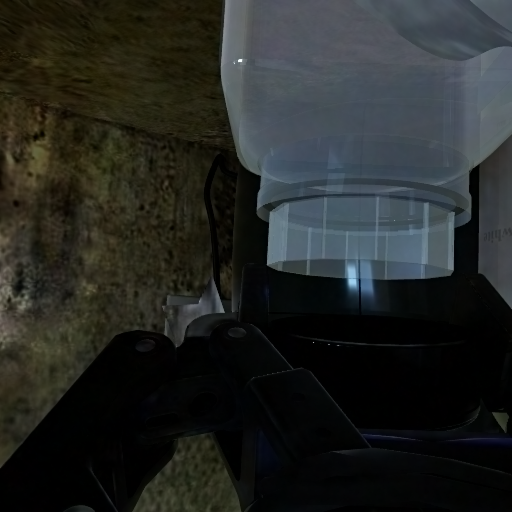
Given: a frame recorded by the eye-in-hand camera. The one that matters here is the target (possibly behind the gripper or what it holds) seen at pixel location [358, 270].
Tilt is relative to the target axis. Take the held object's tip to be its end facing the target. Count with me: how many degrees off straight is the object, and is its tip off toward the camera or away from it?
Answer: 9 degrees, toward the camera.

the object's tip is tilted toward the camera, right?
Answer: yes

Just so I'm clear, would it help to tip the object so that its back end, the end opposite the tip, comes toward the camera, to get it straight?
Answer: Yes

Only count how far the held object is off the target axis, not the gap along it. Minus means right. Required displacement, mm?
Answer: 3 mm
